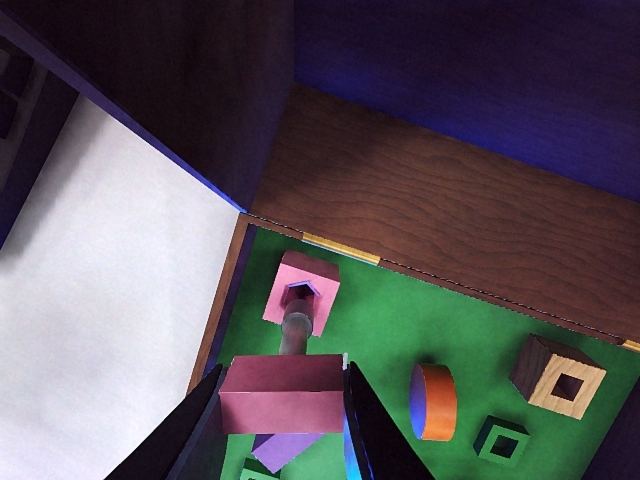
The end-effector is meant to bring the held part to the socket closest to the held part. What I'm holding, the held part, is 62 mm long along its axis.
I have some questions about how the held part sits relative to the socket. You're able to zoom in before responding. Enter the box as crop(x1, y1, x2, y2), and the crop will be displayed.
crop(240, 250, 380, 390)
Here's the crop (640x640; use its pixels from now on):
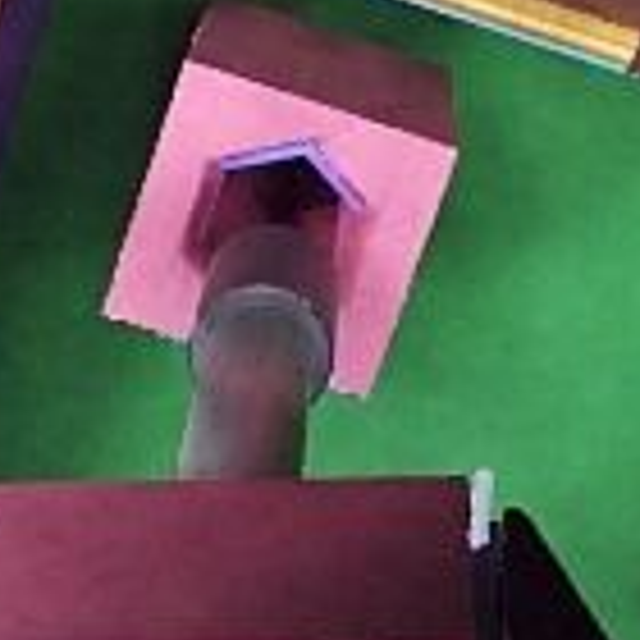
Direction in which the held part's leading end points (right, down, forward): [0.02, -0.21, 0.98]
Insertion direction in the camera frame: [0.02, -0.22, 0.98]
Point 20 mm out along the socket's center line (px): (261, 325)
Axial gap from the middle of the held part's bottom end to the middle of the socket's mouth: 11.9 mm
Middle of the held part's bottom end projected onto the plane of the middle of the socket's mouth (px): (281, 235)
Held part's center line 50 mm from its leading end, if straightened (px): (213, 624)
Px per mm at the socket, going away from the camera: 10.4
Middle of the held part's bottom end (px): (272, 286)
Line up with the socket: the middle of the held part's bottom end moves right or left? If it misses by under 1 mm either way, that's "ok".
ok
